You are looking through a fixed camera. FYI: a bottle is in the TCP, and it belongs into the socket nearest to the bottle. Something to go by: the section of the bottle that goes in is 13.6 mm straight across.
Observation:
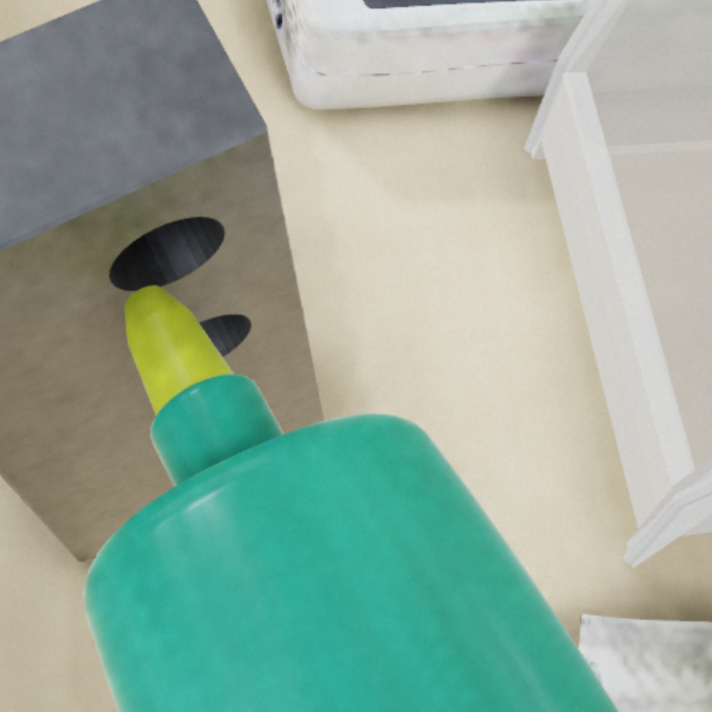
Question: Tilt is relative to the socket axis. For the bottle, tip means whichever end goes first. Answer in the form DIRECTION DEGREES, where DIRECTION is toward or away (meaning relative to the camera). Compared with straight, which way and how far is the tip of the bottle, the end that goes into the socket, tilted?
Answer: away 5
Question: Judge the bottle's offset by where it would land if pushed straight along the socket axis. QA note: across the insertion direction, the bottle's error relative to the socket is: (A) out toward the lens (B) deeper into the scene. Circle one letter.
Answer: B
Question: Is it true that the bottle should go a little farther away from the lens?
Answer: No
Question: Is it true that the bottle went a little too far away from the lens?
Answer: Yes
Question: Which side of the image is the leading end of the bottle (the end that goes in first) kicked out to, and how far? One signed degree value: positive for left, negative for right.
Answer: 2°
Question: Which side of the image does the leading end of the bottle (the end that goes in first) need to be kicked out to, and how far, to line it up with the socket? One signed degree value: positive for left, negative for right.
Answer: -2°
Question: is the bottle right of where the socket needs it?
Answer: no
